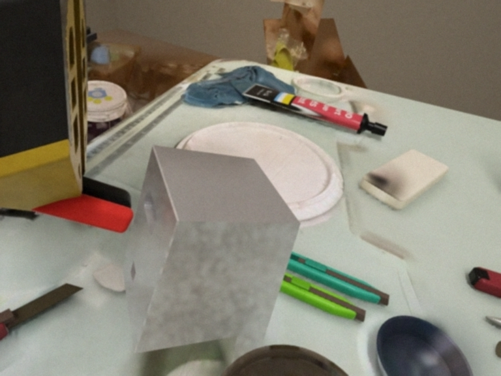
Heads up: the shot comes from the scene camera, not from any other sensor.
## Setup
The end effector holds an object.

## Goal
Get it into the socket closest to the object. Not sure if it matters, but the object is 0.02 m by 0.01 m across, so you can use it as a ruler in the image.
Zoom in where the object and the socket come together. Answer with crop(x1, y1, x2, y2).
crop(60, 170, 180, 290)
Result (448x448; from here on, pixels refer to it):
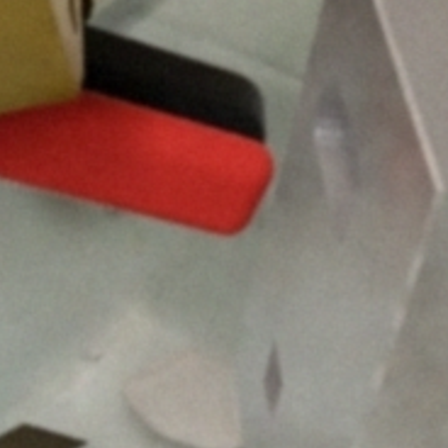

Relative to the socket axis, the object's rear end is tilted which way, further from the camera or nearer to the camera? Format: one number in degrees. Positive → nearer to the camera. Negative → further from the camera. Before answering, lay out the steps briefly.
If it were straight, the object would be seen about 79° from end-on
It's seen about 77° from end-on
Its rear end leans 79 - 77 = 2° nearer to the camera, so its leading end points further from the camera
So: 2

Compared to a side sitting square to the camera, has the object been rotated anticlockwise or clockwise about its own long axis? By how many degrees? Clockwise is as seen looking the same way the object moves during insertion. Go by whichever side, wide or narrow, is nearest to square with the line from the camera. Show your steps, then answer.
Across its leading end, its midline runs from (241, 195) to (279, 121)
Square to the camera, that would run from (244, 203) to (275, 115)
So it's rolled about 30° clockwise
So: Clockwise, 30°

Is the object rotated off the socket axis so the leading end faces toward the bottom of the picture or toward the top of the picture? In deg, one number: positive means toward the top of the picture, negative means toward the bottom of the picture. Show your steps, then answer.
Leading end at (260, 159)
10 mm back along its center line: (161, 130)
If it were straight, that would be at (155, 155)
The difference has a component of 25.6 px toward the top of the picture
At about 10.11 px/mm, that's 25.6 / 10.11 = 2.5 mm
Its rear end leans asin(2.5 / 10) = 14° that way, so its leading end points toward the bottom of the picture
So: -14

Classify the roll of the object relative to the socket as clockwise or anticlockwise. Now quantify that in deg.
Anticlockwise, 6°
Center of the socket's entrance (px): (335, 151)
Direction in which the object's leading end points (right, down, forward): [0.80, 0.32, 0.50]
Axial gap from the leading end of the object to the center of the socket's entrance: 8.3 mm
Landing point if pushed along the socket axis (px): (341, 161)
